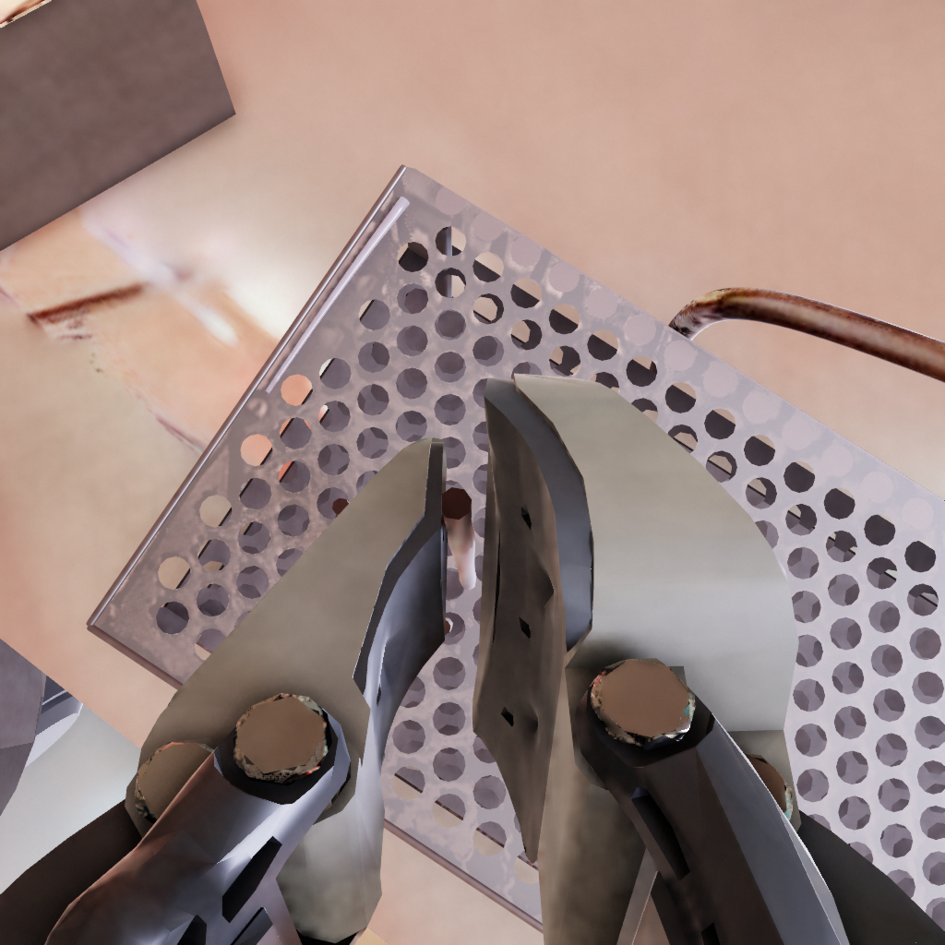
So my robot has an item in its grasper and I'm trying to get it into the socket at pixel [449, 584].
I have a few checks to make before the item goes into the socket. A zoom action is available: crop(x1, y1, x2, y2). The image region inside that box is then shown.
crop(420, 520, 550, 650)
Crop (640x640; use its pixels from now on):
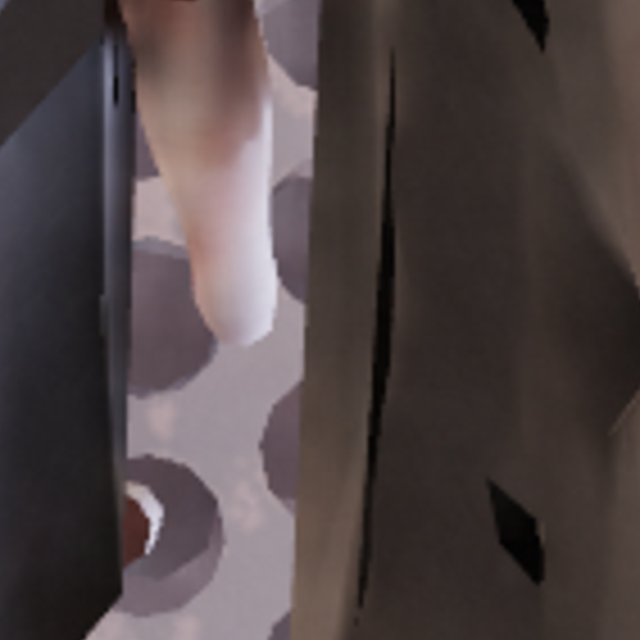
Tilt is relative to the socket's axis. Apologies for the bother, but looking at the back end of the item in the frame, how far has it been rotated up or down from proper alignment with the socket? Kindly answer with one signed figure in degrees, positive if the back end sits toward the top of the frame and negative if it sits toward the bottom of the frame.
+4°
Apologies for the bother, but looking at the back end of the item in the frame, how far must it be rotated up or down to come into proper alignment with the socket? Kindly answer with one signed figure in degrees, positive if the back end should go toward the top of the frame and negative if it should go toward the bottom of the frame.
-4°
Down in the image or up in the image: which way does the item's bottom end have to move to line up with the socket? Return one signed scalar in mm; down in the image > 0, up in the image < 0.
0.2
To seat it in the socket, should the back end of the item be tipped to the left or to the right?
right
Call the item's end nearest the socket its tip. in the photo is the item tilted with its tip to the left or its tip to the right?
right
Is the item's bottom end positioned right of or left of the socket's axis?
right
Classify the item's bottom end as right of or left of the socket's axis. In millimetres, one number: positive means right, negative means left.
4.3
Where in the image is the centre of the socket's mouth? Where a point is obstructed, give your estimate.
(146, 317)
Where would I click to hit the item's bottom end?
(239, 310)
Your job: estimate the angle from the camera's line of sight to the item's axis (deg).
4
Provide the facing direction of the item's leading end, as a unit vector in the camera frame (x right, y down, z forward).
[0.01, 0.18, 0.98]
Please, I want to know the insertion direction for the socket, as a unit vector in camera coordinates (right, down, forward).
[-0.02, 0.11, 0.99]
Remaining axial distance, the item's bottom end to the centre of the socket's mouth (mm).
Unclear when looking along the axis: roughly 5 to 31 mm. A look from the side would settle it.
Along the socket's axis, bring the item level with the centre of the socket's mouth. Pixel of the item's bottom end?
(232, 313)
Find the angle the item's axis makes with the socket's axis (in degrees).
4
